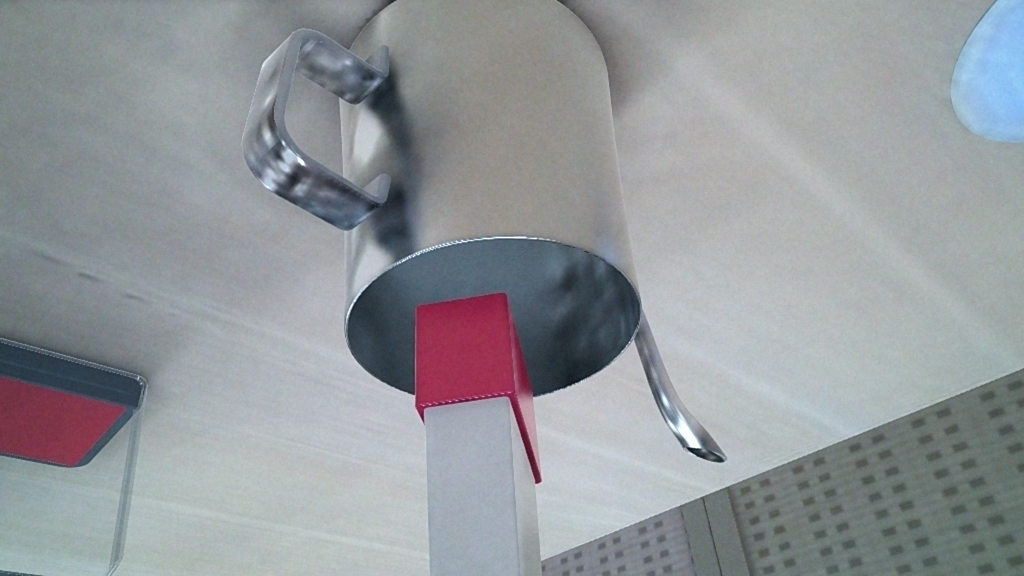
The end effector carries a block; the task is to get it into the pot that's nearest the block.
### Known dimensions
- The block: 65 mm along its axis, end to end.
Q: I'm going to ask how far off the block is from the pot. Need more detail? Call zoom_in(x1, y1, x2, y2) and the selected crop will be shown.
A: zoom_in(270, 6, 840, 576)
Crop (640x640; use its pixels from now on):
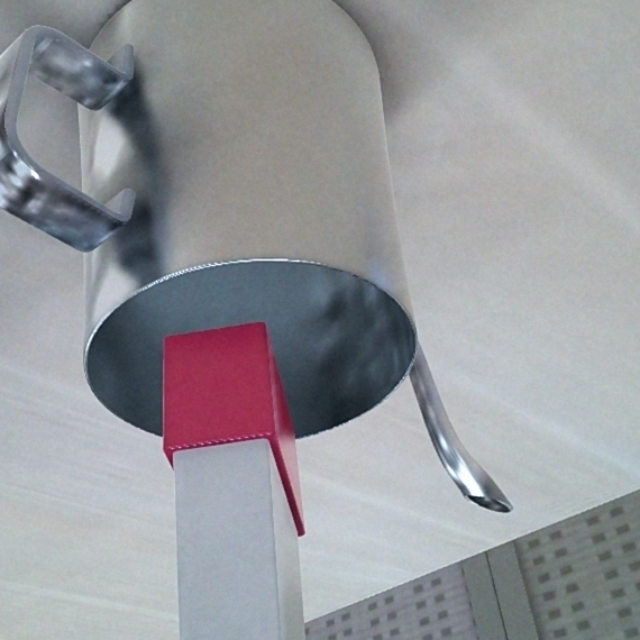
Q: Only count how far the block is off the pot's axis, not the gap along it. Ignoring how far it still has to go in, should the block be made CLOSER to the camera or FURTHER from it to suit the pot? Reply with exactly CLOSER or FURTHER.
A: FURTHER
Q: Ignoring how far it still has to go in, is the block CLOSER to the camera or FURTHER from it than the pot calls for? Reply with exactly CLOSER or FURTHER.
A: CLOSER
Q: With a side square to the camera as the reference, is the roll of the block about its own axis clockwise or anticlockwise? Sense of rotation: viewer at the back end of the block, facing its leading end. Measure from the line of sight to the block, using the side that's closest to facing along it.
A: Anticlockwise
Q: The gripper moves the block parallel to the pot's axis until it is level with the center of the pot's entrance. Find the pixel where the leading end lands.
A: (233, 365)
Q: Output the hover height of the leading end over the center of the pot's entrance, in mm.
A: 5.4 mm
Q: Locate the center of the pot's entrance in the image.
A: (252, 366)
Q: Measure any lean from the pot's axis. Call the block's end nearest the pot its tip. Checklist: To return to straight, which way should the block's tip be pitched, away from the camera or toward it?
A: The tip should be pitched 2° toward the camera.
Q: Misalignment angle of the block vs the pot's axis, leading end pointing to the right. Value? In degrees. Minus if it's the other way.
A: 0
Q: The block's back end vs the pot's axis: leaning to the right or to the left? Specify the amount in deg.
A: 0°
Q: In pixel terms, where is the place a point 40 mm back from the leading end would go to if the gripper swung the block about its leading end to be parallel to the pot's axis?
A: (249, 604)
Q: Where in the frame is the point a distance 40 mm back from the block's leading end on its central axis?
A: (246, 600)
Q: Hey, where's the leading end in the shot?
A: (234, 389)
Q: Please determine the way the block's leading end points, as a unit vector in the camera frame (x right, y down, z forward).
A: [-0.07, -0.77, 0.63]
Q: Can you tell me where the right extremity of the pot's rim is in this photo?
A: (413, 353)
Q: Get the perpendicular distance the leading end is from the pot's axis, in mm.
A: 3.8 mm
